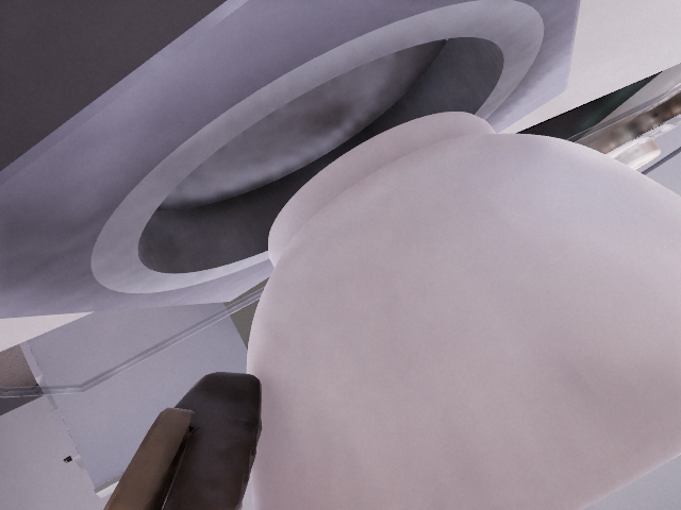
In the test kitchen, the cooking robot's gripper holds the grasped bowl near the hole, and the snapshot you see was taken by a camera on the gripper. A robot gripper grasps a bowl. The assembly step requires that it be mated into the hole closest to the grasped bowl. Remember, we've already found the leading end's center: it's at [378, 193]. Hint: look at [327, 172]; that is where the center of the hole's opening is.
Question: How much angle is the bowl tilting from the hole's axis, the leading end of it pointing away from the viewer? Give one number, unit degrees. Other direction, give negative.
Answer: +8

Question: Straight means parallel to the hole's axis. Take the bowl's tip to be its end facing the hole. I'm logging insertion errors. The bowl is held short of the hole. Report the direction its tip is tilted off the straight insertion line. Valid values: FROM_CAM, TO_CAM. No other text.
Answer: FROM_CAM

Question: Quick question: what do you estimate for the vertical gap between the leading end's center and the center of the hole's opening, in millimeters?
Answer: 6

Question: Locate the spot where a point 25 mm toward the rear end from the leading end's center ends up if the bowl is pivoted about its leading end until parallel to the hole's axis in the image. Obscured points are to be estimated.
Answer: [434, 288]

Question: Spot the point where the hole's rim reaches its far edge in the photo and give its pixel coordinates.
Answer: [353, 208]

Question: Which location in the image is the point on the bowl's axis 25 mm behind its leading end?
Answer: [434, 286]

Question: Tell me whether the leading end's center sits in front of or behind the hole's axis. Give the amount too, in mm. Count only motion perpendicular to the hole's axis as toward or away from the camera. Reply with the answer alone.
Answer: 15 mm behind

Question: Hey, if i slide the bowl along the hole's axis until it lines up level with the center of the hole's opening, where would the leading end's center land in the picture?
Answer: [365, 171]
